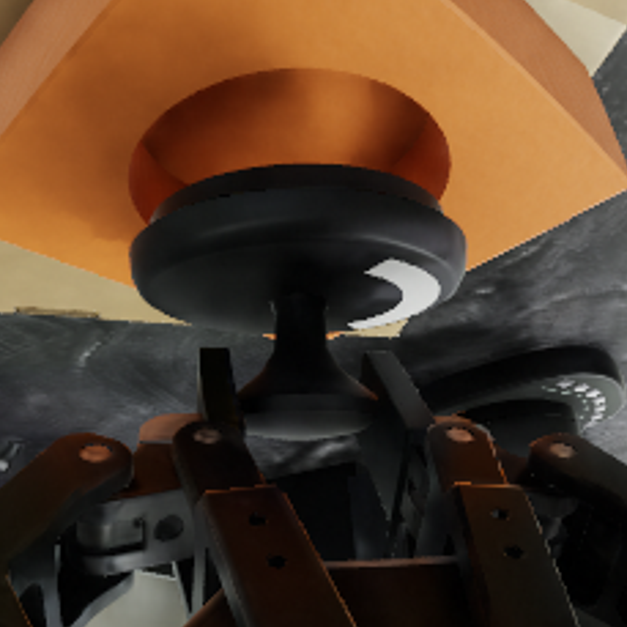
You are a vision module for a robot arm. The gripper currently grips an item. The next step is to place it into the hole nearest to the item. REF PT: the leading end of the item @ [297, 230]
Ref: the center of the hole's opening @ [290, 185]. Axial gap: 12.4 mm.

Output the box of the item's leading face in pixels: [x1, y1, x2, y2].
[149, 163, 443, 276]
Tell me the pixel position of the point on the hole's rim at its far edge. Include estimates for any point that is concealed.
[298, 269]
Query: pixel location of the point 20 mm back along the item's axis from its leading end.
[300, 314]
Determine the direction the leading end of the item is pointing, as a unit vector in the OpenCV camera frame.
[0.01, -0.97, 0.23]
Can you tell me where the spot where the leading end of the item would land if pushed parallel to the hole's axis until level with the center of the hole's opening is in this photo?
[293, 187]
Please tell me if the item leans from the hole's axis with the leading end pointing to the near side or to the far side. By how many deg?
near side, 12°
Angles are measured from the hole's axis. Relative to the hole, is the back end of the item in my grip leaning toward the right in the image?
No
